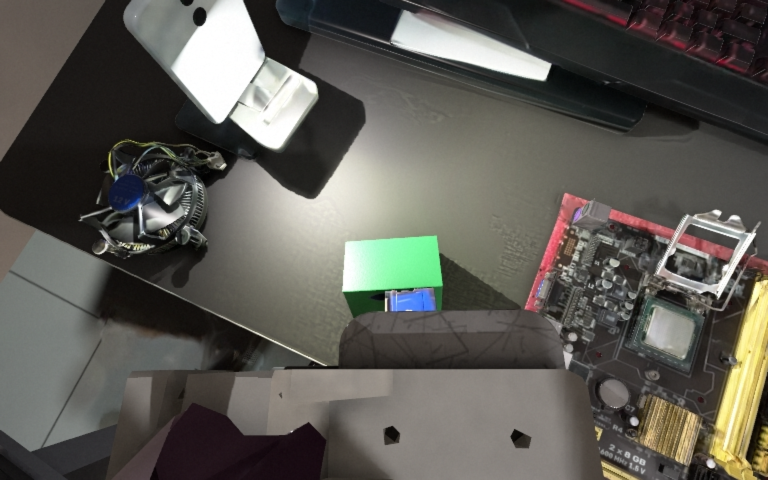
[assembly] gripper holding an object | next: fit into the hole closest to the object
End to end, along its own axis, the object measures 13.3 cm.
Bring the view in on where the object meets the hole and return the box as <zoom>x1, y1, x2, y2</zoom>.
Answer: <zoom>330, 220, 490, 380</zoom>
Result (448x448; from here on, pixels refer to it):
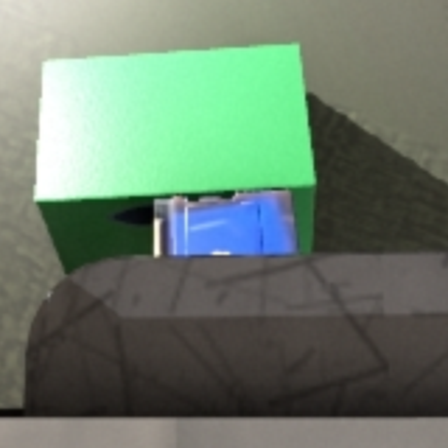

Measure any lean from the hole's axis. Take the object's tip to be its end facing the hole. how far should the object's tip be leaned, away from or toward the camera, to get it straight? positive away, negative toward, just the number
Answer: -14°

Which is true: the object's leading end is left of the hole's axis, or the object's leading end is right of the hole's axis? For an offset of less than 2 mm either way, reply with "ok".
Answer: Right

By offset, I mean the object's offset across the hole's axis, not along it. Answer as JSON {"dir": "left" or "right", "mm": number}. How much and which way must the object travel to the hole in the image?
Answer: {"dir": "left", "mm": 9.4}

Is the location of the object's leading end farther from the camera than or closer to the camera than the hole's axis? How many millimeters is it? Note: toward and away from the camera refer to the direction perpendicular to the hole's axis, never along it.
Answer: Closer, 13.0 mm

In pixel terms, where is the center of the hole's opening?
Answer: x=185, y=213

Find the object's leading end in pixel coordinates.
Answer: x=222, y=198

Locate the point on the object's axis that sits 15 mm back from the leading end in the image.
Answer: x=225, y=246

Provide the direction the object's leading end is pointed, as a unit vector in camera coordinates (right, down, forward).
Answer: [0.01, -0.63, 0.78]

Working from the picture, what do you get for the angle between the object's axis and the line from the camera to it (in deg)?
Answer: 47 degrees

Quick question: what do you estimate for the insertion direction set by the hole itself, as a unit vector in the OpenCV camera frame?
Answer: [-0.01, -0.80, 0.60]

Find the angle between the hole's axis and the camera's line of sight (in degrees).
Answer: 62 degrees

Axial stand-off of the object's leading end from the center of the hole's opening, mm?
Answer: 3.1 mm

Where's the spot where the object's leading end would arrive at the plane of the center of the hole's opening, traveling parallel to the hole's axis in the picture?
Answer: x=221, y=187
